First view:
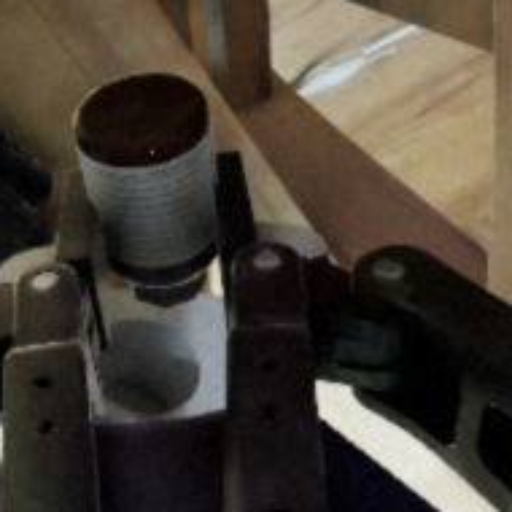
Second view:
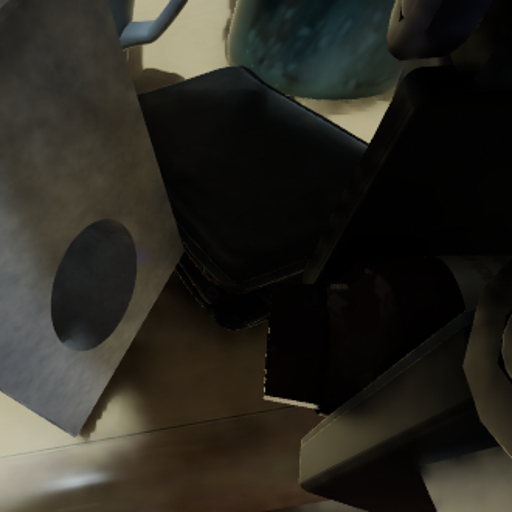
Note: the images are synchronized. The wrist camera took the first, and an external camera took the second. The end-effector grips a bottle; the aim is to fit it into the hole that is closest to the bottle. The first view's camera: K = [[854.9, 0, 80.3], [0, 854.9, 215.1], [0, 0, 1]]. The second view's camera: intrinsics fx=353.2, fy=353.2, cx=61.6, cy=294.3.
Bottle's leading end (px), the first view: (167, 278)
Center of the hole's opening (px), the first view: (143, 364)
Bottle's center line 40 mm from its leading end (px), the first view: (144, 137)
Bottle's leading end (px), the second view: (266, 341)
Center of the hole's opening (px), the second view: (99, 287)
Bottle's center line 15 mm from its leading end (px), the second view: (396, 354)
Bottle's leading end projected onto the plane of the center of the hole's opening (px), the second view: (100, 288)
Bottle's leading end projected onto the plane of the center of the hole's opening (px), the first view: (143, 362)
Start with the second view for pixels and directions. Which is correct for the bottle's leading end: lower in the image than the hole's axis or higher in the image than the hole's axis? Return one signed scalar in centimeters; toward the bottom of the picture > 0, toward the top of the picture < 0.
0.01
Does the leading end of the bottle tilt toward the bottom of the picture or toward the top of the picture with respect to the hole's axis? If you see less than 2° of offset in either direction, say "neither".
Down
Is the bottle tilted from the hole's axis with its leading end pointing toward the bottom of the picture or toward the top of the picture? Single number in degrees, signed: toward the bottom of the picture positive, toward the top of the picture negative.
14
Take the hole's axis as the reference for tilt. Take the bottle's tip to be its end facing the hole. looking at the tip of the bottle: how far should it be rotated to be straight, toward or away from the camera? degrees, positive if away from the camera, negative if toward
+10°
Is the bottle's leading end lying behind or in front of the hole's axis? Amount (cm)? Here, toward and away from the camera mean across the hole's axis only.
Behind, 0.05 cm
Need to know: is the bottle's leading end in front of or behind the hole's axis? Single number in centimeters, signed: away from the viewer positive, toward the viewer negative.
0.05
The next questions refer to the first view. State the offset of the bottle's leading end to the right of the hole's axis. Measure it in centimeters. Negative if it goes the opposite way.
-0.02
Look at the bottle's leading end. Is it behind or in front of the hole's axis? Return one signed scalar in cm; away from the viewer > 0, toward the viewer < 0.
0.04
